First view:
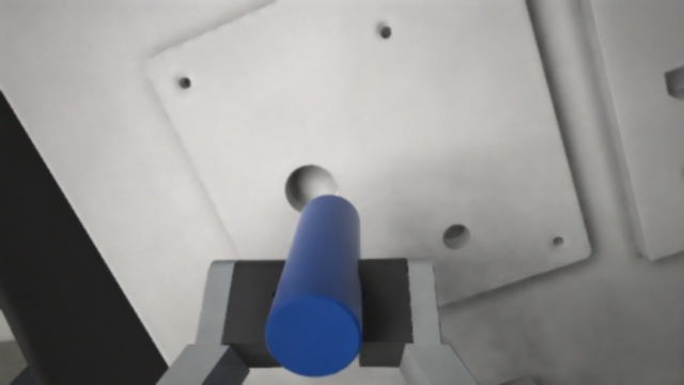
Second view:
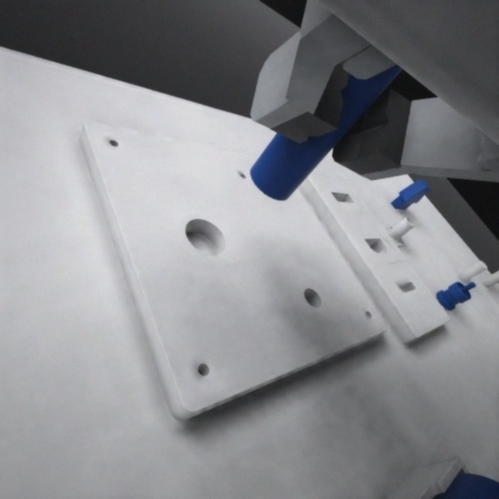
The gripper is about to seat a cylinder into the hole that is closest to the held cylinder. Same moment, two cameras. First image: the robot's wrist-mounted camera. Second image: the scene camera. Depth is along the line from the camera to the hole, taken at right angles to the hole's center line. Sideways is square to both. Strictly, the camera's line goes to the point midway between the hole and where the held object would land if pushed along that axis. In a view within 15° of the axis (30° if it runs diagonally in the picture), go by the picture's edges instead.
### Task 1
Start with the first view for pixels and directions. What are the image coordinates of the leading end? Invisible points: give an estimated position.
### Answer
(329, 223)
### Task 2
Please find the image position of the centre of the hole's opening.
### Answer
(311, 190)
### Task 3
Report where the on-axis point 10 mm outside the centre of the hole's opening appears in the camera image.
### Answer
(308, 201)
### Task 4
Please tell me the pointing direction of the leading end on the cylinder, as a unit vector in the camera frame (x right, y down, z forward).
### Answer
[0.03, -0.31, 0.95]
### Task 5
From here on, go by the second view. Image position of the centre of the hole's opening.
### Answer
(206, 236)
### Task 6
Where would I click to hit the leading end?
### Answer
(269, 183)
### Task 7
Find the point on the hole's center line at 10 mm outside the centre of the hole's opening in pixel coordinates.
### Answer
(220, 219)
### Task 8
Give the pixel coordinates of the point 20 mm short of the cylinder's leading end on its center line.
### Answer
(307, 136)
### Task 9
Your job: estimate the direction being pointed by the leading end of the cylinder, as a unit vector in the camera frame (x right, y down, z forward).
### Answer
[-0.53, 0.59, 0.61]
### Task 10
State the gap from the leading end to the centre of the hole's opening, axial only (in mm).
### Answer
30.2
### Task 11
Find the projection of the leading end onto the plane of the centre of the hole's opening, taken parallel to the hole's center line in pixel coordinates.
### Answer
(224, 239)
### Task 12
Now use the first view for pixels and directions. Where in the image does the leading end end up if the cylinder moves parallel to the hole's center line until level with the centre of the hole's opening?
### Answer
(334, 187)
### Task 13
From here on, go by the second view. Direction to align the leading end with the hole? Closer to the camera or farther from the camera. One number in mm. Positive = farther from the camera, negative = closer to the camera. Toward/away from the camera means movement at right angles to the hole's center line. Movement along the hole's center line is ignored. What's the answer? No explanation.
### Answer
-4.8
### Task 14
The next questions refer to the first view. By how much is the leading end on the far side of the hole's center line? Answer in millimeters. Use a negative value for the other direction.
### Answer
-2.7
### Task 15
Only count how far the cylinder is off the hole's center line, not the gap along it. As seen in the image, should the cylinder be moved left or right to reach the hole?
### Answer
Left
